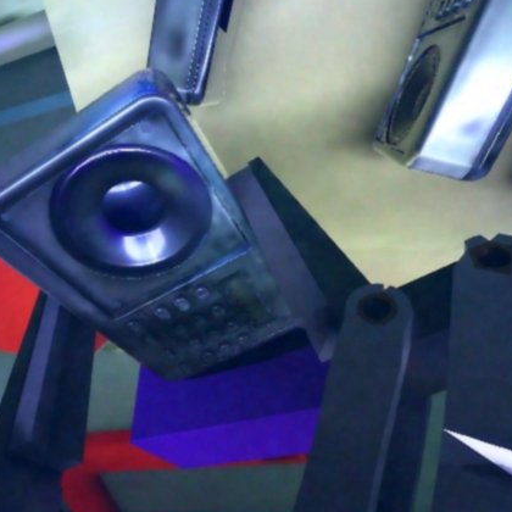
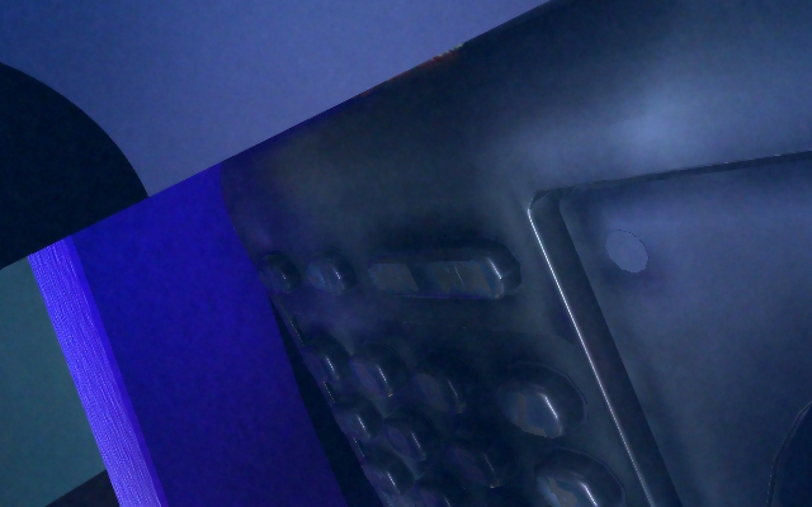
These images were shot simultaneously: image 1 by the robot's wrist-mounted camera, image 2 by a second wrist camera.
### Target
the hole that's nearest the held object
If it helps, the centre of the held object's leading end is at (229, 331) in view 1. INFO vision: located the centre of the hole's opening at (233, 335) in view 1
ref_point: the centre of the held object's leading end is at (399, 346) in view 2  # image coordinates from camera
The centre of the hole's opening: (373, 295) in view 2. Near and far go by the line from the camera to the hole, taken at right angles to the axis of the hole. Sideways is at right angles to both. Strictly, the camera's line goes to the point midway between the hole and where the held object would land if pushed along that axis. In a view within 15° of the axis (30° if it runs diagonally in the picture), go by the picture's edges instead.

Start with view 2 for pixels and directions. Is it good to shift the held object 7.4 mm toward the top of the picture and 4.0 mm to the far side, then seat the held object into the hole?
Not yet. Twist the held object 11° clockwise, as seen from its rear end. Then make that move, and push it straight in.
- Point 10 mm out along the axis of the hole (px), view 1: (223, 326)
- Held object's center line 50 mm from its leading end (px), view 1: (170, 266)
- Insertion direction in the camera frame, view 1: [0.52, 0.64, 0.57]
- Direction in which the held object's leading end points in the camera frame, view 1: [0.51, 0.65, 0.56]
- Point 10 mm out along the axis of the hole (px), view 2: (407, 295)
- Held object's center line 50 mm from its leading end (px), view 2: (731, 391)
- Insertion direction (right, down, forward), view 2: [-0.54, 0.04, 0.84]
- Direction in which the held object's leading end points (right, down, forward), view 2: [-0.55, 0.03, 0.83]
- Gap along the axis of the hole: 14.9 mm
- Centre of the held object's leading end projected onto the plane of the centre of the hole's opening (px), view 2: (348, 340)
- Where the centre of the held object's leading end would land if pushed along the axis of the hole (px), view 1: (243, 345)
